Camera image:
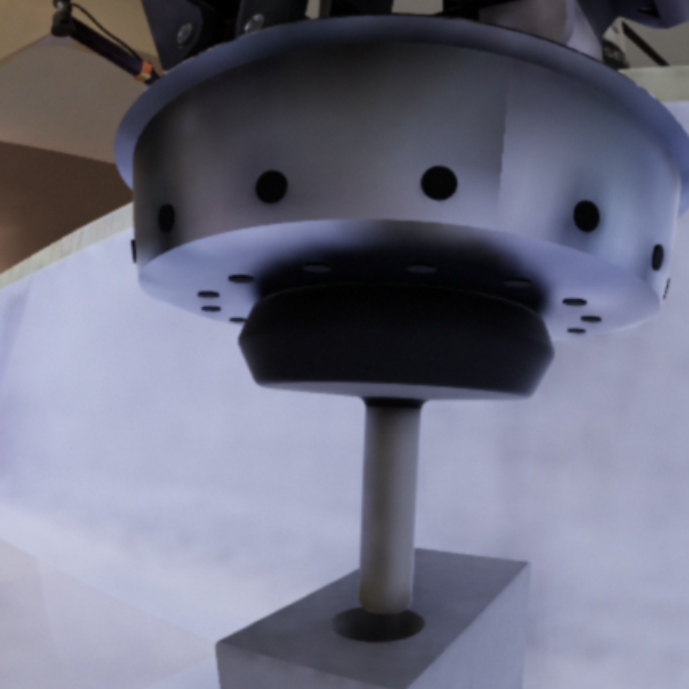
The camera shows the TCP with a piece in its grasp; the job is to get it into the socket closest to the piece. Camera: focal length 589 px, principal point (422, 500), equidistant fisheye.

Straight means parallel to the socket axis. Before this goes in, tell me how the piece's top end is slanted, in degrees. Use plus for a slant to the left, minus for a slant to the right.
-2.3°

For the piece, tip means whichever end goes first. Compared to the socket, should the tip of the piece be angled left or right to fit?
Right.
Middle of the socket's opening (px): (377, 622)
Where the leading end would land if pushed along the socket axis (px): (384, 618)

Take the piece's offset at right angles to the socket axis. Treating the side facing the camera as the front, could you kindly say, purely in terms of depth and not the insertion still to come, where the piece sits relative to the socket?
Behind it

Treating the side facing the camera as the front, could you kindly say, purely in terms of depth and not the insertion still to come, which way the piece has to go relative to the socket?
Toward the front
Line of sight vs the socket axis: 67.4°

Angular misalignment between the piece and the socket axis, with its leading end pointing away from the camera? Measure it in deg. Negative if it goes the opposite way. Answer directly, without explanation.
-2.7

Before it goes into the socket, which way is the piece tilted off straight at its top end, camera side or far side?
Far side
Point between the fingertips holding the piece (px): (395, 295)
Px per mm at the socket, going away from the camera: 2.6
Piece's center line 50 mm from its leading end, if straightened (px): (387, 256)
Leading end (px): (384, 608)
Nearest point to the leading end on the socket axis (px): (377, 613)

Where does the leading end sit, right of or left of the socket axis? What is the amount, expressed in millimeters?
Right, 1.1 mm

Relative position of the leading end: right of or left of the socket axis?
Right
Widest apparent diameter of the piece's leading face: 53 px
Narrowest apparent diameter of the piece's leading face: 17 px
